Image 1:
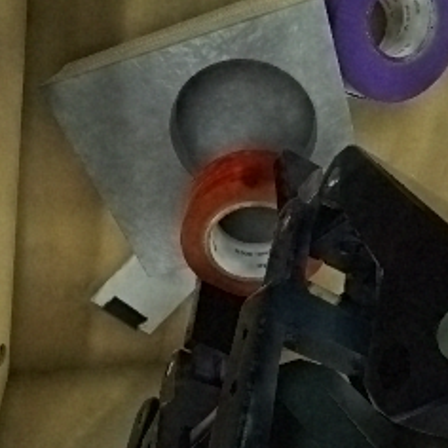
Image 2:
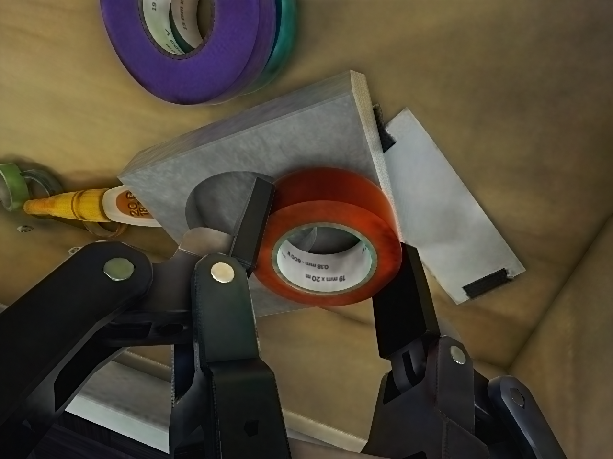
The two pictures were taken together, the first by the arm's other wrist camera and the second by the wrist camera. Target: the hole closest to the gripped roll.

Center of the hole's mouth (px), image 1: (243, 133)
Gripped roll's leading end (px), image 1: (255, 209)
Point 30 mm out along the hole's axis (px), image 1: (238, 175)
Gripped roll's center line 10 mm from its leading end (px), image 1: (255, 226)
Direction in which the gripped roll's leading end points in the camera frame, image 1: [0.00, -0.49, 0.87]
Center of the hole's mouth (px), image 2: (251, 226)
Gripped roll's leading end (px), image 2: (323, 225)
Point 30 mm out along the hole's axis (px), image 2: (235, 284)
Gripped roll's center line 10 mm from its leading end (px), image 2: (323, 244)
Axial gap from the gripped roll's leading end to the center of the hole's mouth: 5 mm
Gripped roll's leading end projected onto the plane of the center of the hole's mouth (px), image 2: (323, 217)
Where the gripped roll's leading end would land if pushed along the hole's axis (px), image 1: (255, 202)
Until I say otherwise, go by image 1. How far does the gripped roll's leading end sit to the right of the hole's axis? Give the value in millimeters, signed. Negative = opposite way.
+6
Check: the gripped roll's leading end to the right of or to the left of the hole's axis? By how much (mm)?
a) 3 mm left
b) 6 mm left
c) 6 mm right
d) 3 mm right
c
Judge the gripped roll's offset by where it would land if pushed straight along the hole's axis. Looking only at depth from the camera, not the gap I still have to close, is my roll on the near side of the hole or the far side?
It's on the far side.
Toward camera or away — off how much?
29 mm away from the camera.
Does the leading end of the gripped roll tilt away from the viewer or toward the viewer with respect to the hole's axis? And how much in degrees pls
Toward, 1°
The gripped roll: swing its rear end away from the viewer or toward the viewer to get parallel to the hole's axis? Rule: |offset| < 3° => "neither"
neither
